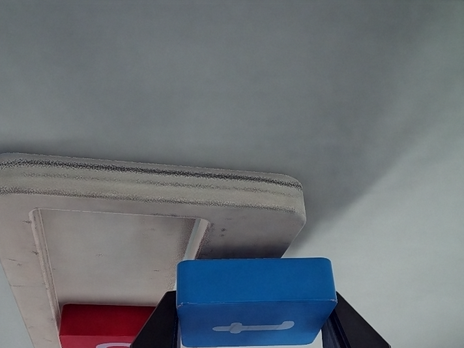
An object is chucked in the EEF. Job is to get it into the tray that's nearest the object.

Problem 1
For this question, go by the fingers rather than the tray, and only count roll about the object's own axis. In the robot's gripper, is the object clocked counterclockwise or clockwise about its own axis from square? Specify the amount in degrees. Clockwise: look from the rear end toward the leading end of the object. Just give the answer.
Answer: 0.6 degrees counterclockwise

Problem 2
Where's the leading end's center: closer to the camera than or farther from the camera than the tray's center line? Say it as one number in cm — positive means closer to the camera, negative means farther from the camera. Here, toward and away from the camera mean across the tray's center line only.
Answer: 0.80

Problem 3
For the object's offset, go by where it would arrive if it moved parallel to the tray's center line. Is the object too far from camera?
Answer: No

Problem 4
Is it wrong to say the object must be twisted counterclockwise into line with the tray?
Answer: Yes

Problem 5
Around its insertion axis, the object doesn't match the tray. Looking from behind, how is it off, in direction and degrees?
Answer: Counter-clockwise by 9.9°

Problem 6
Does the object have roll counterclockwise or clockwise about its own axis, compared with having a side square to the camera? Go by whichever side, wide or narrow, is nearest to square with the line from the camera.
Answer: clockwise
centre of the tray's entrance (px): (117, 280)
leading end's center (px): (249, 286)
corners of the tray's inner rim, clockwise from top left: (29, 208), (209, 219), (170, 323), (55, 321)
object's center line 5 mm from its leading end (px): (250, 308)
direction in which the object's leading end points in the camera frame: [-0.03, -0.85, 0.53]
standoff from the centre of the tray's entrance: 0.49 cm
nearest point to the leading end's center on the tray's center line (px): (116, 300)
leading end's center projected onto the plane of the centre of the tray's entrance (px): (248, 266)
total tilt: 0.5 degrees
